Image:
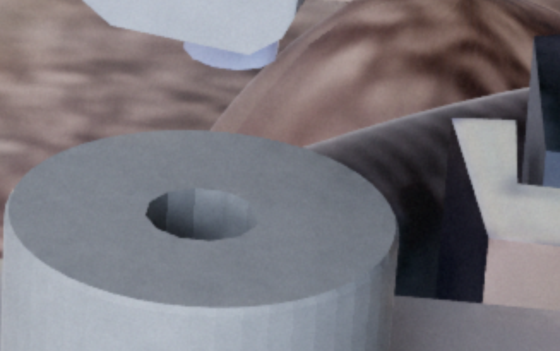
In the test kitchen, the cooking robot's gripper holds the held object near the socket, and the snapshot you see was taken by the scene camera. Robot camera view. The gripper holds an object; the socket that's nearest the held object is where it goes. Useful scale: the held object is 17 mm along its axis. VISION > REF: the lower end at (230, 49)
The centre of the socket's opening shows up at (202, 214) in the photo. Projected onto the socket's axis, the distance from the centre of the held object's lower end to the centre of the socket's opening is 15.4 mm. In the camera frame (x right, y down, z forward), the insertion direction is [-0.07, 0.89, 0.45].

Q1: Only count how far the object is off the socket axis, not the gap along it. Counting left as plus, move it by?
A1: 1.6 mm
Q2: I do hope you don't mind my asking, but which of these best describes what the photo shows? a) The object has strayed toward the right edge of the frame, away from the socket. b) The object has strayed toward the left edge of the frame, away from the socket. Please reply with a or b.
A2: a
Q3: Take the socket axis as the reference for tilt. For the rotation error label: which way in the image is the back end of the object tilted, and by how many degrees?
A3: Right, 1.9°
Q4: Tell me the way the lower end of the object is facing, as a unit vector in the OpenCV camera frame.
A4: [-0.10, 0.88, 0.46]
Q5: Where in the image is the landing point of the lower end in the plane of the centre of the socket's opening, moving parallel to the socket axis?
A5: (221, 211)
